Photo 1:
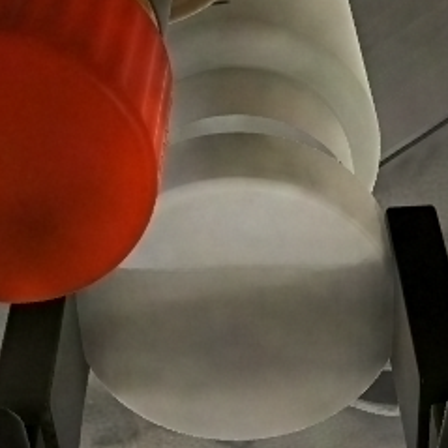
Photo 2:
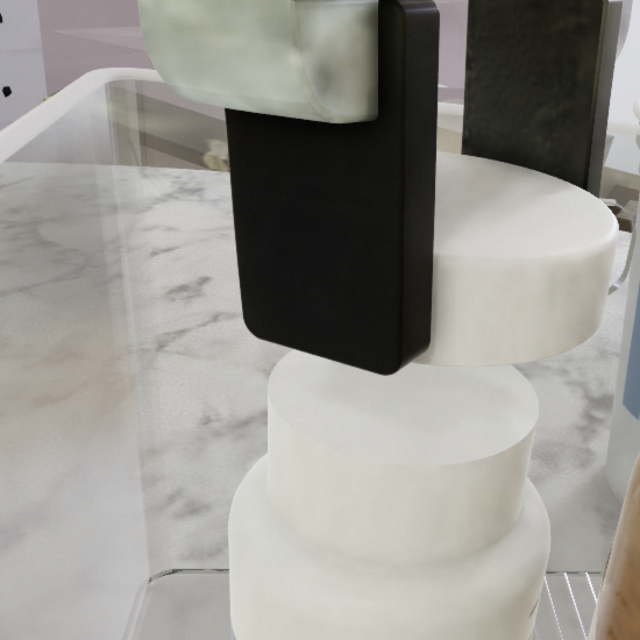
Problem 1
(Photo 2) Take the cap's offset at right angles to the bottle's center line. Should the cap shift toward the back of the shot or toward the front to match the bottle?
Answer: Toward the back

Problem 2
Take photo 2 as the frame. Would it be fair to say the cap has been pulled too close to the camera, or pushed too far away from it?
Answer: pulled

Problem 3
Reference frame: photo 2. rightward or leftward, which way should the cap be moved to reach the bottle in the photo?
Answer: leftward

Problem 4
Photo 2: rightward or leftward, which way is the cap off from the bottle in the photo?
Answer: rightward

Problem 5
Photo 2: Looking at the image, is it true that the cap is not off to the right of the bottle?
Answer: No
